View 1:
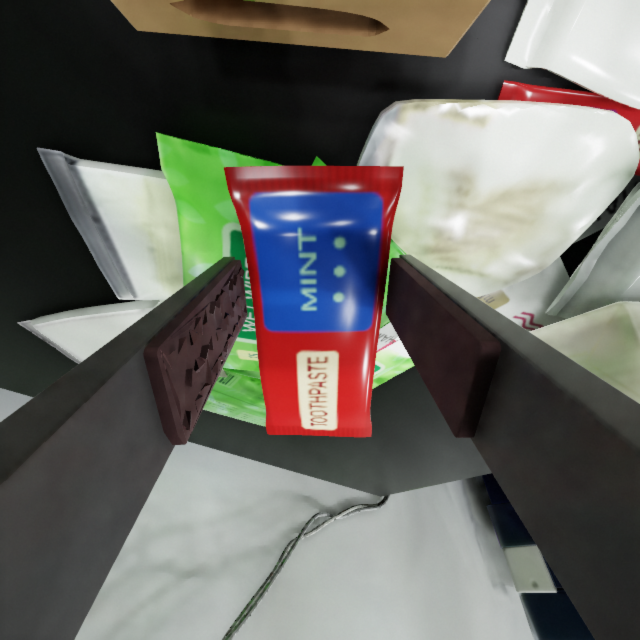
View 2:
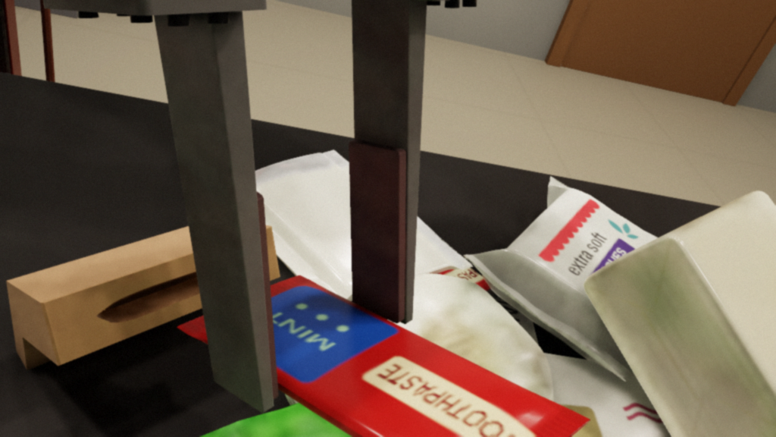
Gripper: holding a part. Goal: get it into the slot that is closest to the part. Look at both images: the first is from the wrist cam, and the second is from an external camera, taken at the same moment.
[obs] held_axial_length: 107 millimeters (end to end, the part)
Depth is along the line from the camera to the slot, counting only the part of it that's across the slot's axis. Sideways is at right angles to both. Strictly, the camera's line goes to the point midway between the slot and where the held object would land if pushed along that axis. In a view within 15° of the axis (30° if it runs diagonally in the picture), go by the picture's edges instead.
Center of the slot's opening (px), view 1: x=283, y=17
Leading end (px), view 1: x=314, y=164
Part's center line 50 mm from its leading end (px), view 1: x=318, y=328
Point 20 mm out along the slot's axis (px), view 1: x=281, y=116
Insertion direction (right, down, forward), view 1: [0.06, -0.95, -0.29]
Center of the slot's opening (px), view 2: x=172, y=291
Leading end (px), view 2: x=243, y=298
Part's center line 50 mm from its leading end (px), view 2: x=359, y=361
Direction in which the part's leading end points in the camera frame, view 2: [-0.77, -0.27, 0.58]
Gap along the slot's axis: 30.6 mm
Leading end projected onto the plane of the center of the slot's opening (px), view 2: x=195, y=281
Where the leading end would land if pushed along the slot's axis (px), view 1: x=321, y=19

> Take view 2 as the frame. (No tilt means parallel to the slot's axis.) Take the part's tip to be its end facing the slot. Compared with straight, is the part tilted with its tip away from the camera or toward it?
It's tilted with its tip toward the camera.

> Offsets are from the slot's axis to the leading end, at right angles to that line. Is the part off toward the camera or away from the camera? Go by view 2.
away from the camera

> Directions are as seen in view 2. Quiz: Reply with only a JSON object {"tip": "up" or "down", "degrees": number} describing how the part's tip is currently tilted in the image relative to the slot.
{"tip": "up", "degrees": 6}

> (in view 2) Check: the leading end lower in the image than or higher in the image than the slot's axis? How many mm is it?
Higher, 6.2 mm

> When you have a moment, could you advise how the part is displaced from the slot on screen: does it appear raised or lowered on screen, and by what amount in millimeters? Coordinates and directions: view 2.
Raised, 6.2 mm
